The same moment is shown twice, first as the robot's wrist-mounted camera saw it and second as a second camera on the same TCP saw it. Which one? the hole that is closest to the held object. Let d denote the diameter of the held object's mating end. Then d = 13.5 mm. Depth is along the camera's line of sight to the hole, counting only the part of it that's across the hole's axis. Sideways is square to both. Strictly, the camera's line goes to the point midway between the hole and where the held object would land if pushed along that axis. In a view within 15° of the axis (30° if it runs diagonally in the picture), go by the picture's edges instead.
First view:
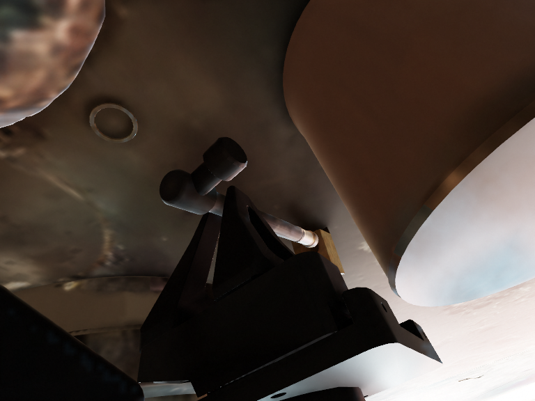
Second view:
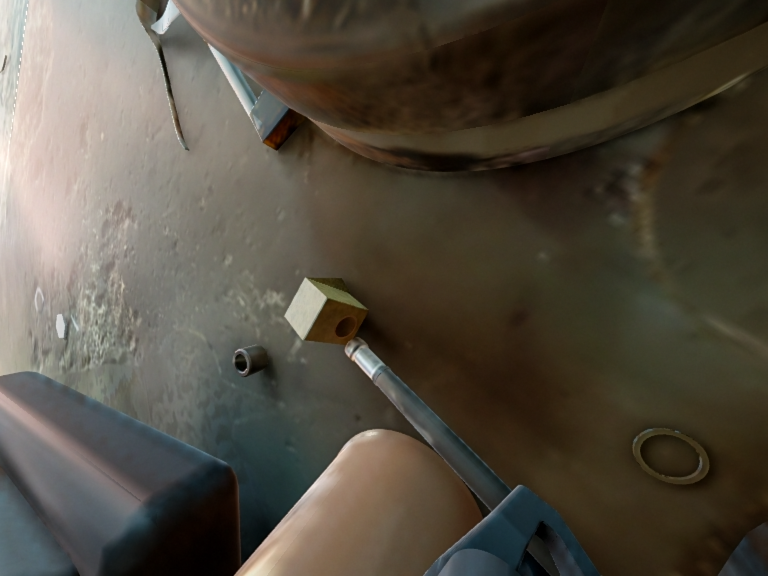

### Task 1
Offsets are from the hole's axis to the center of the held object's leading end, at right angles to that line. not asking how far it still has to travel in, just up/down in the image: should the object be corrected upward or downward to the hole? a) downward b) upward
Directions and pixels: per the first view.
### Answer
a
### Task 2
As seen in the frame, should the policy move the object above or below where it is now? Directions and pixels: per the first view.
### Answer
Below
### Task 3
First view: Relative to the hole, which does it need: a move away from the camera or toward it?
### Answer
away
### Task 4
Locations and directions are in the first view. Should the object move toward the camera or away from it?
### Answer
away
